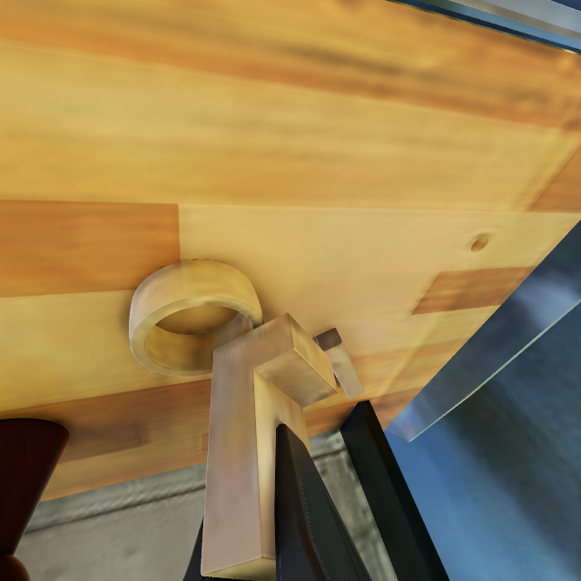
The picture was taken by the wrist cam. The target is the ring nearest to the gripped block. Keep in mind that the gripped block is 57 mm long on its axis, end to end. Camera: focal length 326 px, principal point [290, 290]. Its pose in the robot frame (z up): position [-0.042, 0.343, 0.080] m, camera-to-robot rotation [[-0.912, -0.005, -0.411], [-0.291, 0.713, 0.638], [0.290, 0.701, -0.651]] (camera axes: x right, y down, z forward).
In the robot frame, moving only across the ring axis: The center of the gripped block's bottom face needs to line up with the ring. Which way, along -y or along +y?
-y
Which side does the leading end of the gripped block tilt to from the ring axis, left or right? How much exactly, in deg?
Right, 9.3°
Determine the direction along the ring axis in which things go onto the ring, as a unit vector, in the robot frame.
[0.00, 0.00, -1.00]
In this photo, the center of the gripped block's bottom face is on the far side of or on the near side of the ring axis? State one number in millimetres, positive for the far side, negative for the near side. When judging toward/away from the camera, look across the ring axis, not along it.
12
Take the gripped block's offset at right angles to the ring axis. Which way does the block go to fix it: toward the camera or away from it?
Toward the camera, 12 mm.
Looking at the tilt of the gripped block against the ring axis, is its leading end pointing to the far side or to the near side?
Far side
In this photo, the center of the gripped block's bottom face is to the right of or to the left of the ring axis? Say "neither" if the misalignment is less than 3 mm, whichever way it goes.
Right
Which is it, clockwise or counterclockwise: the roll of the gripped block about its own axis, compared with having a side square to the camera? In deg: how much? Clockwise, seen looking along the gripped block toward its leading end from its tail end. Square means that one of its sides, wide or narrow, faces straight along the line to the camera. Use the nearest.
Counterclockwise, 28.5°
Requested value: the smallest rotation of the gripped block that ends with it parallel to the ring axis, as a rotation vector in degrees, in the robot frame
[-3, -11, 0]
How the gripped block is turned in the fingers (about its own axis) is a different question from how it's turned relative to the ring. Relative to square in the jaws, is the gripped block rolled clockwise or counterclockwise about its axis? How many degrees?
Counterclockwise, 0.4°
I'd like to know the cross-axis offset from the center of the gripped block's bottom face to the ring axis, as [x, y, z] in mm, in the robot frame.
[24.4, -4.2, 0.0]
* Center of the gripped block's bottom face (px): [274, 353]
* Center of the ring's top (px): [201, 341]
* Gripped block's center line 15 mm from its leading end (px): [278, 392]
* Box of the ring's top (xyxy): [129, 296, 264, 376]
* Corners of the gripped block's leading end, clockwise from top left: [212, 349], [287, 311], [329, 357], [263, 387]
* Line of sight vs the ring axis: 53.7°
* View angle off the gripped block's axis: 52.3°
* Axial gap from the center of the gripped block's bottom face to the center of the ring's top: 4 mm
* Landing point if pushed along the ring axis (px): [271, 344]
